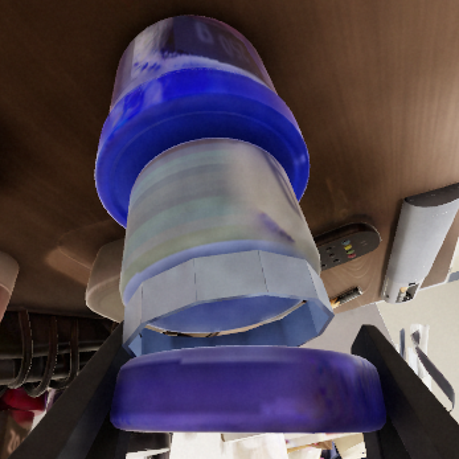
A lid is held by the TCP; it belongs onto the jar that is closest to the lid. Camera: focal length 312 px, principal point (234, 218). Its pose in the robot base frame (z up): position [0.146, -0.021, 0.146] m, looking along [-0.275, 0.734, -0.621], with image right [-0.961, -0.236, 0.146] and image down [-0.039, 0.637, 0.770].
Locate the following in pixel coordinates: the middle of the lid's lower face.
(248, 363)
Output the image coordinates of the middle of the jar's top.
(231, 340)
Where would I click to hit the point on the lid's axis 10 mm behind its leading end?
(248, 411)
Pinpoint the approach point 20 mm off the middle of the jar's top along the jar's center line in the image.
(244, 431)
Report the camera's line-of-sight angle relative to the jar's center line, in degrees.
73°
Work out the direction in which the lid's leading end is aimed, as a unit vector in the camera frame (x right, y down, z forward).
[0.02, -0.85, 0.53]
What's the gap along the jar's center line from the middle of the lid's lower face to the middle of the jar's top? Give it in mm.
6.4 mm
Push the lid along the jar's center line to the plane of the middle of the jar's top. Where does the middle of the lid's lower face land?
(243, 338)
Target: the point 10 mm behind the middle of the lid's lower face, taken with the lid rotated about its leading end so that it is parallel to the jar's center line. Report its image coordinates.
(255, 410)
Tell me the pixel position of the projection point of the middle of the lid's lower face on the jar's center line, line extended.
(235, 366)
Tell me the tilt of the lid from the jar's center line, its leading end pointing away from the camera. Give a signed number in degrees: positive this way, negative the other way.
-7
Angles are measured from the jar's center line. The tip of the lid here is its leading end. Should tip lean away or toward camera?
away
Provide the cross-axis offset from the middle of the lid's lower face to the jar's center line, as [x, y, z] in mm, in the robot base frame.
[3.1, 0.9, 0.0]
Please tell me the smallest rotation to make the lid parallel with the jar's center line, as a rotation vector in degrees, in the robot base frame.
[9, -7, 0]
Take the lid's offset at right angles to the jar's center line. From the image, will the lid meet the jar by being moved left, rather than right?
Yes
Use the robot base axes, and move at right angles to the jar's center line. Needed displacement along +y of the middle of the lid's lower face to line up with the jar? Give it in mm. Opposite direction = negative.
0.9
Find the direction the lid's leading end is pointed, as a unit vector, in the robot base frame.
[-0.13, -0.16, -0.98]
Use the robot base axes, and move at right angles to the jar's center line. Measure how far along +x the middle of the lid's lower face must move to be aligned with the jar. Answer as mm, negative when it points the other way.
3.1
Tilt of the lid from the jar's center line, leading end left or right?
Right
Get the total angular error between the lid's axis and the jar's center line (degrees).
12°
